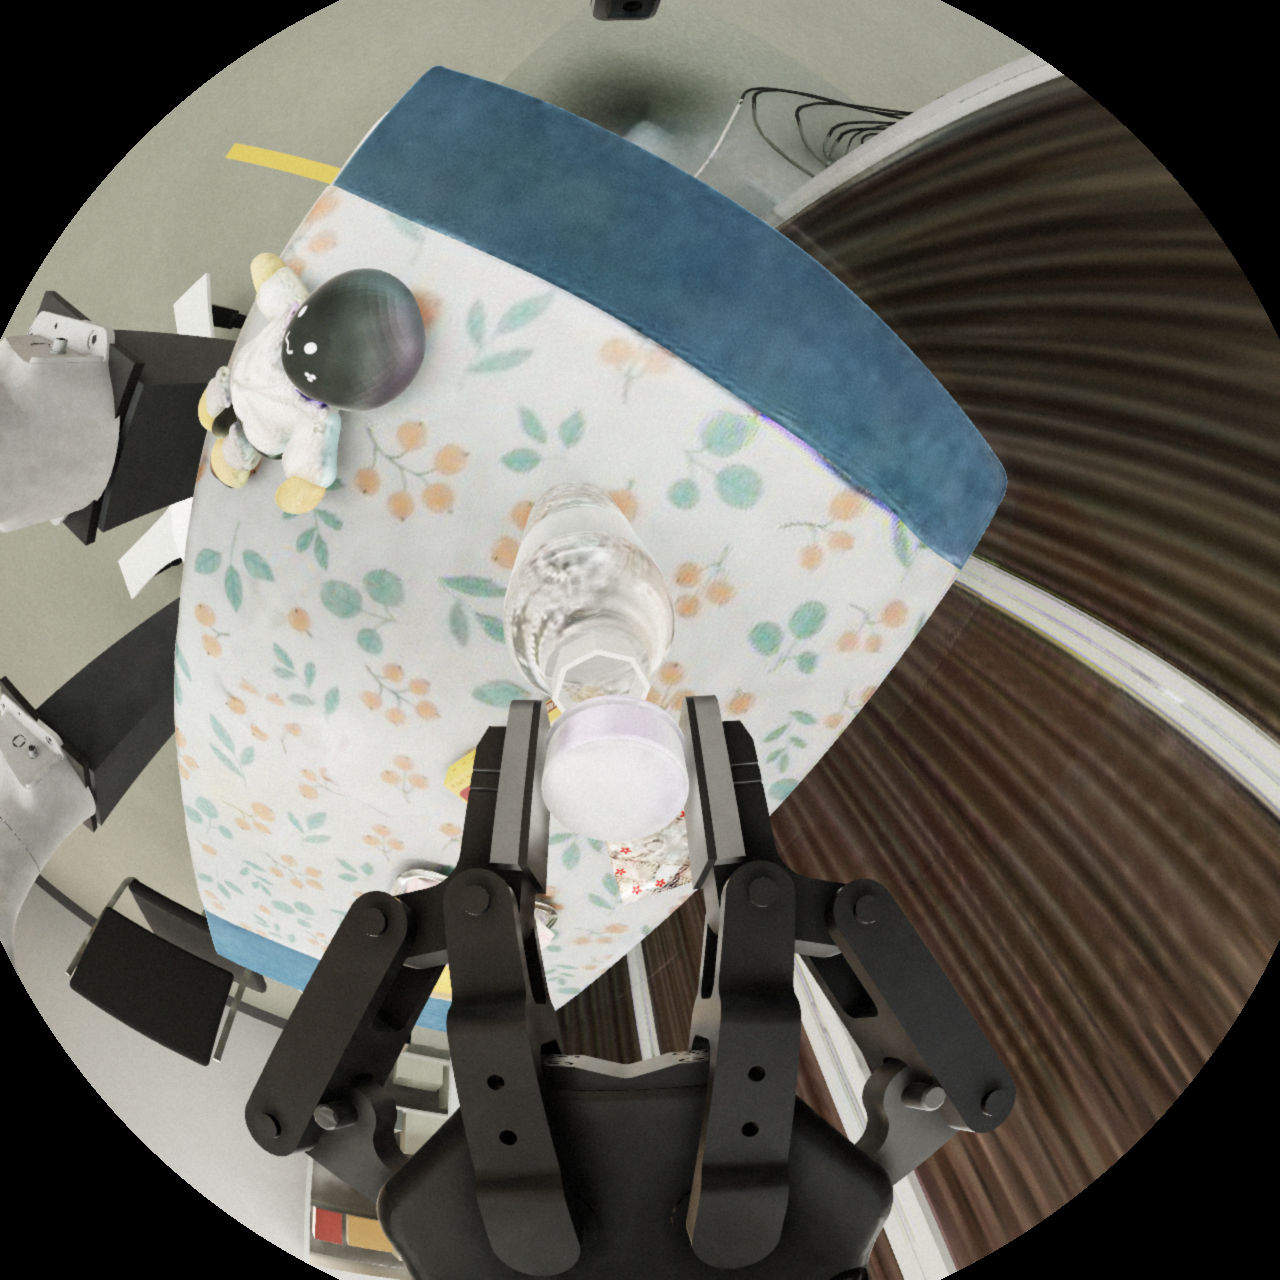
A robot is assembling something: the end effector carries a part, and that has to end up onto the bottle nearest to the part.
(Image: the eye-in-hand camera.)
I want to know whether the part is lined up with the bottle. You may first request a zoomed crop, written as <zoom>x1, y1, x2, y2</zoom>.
<zoom>480, 560, 740, 820</zoom>
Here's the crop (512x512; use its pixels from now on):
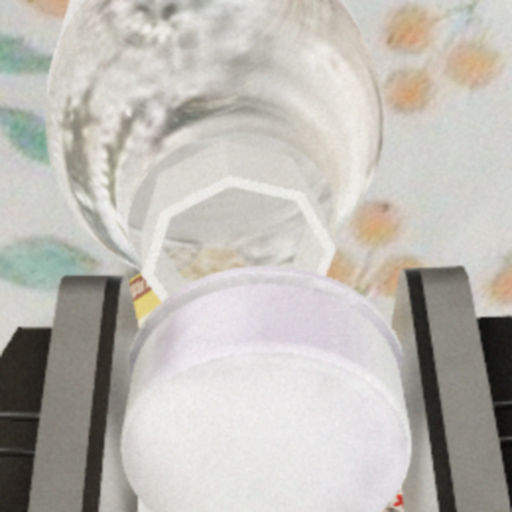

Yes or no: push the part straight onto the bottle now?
No. Swing the part's back end 6.2° right, pivoting on its leading end. Move the part 1.6 mm to the near side. Then slide it straight on.

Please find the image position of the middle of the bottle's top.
(239, 262)

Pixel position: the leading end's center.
(266, 381)

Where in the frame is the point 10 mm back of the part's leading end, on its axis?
(266, 441)

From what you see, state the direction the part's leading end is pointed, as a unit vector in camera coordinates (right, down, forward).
[-0.05, -0.44, 0.90]

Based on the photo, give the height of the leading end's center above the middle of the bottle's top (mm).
23.1 mm

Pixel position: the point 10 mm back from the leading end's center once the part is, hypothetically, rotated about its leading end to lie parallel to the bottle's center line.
(277, 440)

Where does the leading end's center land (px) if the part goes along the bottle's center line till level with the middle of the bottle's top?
(245, 271)
